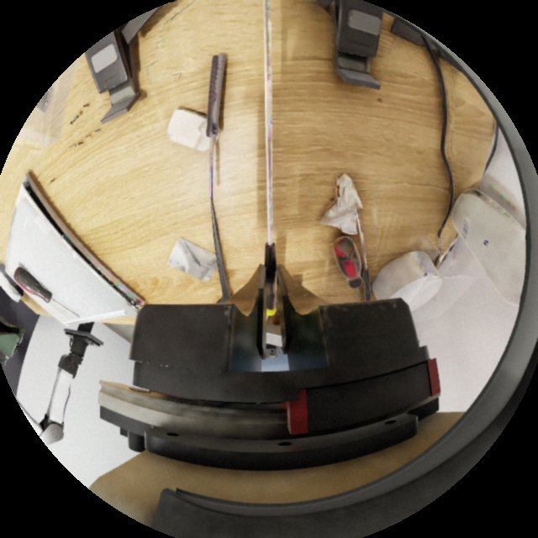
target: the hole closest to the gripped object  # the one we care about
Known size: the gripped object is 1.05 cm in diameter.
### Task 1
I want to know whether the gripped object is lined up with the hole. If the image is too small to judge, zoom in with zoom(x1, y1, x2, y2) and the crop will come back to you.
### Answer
zoom(230, 250, 330, 350)
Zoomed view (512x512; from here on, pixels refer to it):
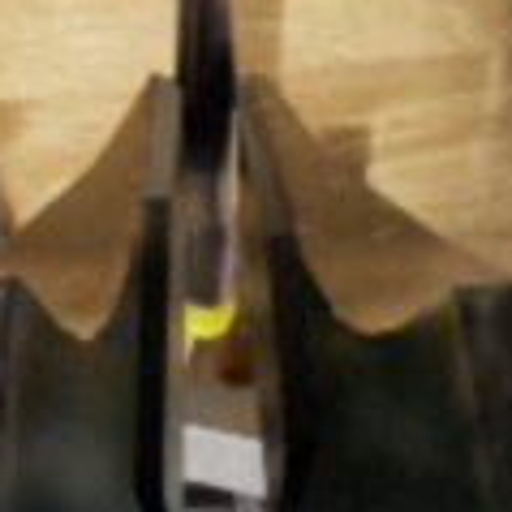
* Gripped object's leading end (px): [206, 317]
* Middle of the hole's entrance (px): [239, 359]
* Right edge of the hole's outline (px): [269, 358]
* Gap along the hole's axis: 6.2 mm
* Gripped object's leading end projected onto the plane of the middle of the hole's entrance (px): [207, 333]
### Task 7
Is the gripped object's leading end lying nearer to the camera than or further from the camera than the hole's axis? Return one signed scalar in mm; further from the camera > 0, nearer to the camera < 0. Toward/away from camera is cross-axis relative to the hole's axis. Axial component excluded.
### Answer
5.9
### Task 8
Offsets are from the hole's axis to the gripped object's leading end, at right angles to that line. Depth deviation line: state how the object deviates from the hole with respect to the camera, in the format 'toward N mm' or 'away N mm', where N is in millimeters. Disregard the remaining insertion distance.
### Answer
away 5.9 mm
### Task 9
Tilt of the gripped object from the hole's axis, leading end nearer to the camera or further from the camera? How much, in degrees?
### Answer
0°
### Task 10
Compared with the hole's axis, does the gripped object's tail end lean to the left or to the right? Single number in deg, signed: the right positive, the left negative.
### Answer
1
